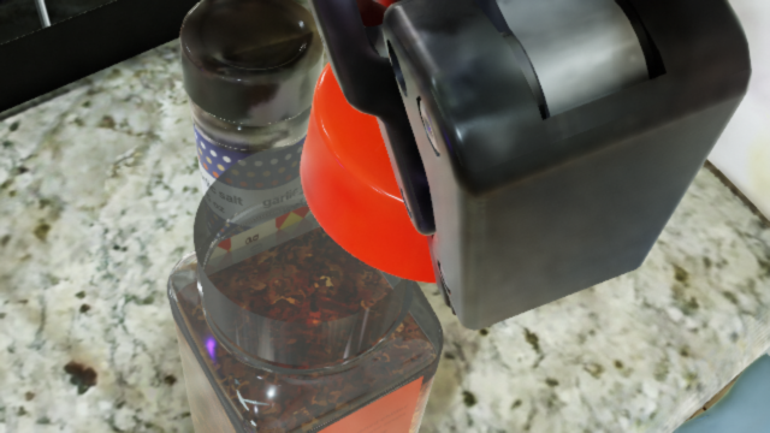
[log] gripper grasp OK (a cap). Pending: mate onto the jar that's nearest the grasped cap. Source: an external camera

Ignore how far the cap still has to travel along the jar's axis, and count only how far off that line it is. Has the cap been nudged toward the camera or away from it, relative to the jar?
Away from it
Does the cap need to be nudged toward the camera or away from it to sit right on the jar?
Toward it
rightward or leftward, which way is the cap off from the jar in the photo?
rightward
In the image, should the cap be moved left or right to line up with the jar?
Left
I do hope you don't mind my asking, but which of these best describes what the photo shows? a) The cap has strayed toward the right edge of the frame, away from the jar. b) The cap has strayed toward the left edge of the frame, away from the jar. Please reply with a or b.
a
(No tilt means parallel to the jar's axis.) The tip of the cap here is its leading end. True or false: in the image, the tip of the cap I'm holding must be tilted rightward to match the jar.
True
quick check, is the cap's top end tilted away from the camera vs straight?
yes
